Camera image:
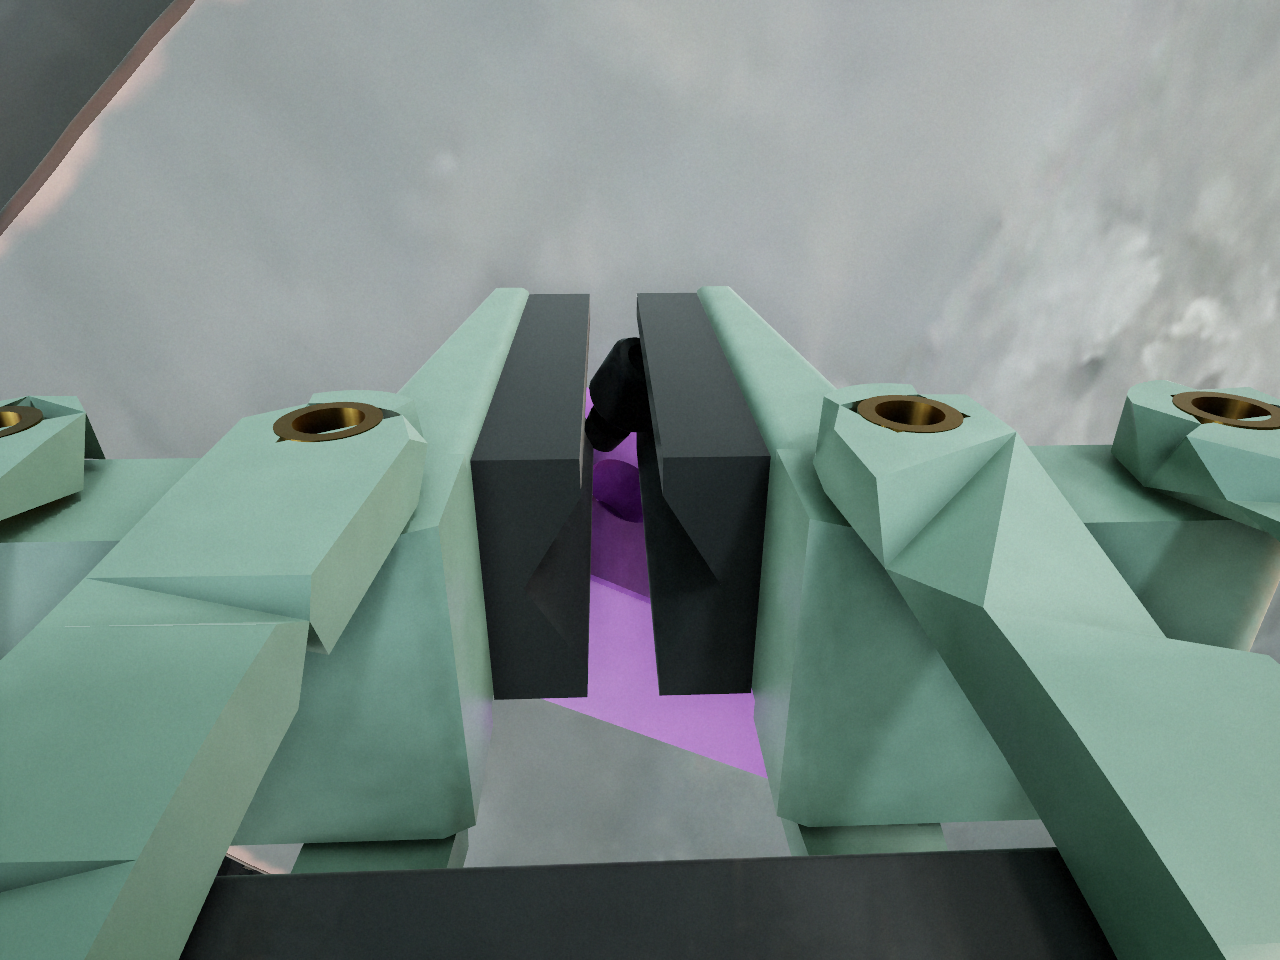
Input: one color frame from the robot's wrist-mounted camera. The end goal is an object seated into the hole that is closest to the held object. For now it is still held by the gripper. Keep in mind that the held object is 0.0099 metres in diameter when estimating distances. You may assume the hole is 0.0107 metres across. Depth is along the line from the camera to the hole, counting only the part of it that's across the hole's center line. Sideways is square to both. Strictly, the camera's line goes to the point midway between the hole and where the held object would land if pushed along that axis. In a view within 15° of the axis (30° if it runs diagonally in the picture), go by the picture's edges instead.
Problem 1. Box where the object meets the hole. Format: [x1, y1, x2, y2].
[450, 320, 730, 600]
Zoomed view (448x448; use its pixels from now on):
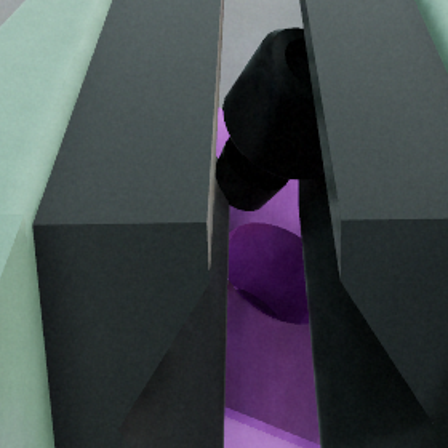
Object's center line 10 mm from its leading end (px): [295, 108]
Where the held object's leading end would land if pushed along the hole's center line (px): [219, 216]
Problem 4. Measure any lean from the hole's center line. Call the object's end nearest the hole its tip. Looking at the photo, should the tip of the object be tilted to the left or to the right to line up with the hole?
To the right.
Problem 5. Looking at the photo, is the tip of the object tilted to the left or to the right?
To the left.
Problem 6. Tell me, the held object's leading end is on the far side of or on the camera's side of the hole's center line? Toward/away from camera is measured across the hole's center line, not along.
Far side
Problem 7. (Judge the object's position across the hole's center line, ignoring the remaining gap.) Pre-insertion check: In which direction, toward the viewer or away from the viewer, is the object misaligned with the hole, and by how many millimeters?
Away from the viewer, 1 mm
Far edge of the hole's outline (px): [301, 238]
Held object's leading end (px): [236, 190]
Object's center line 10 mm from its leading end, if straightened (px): [292, 105]
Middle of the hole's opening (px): [280, 272]
